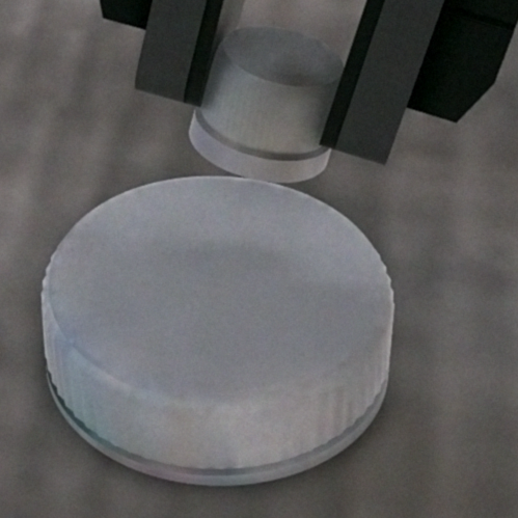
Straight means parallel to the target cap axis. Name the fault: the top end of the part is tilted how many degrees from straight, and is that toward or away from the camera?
8 degrees away from the camera
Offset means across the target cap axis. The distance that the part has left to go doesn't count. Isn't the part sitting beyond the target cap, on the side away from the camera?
No
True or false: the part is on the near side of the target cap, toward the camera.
True
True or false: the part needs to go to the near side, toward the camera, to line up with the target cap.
False
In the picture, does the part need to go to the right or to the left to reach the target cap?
It needs to go to the left.
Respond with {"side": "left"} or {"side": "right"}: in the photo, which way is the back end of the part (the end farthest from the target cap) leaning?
{"side": "right"}
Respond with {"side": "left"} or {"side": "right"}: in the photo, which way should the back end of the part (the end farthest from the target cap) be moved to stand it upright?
{"side": "left"}
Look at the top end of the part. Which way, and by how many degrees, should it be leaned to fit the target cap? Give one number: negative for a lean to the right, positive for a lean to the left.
+11°
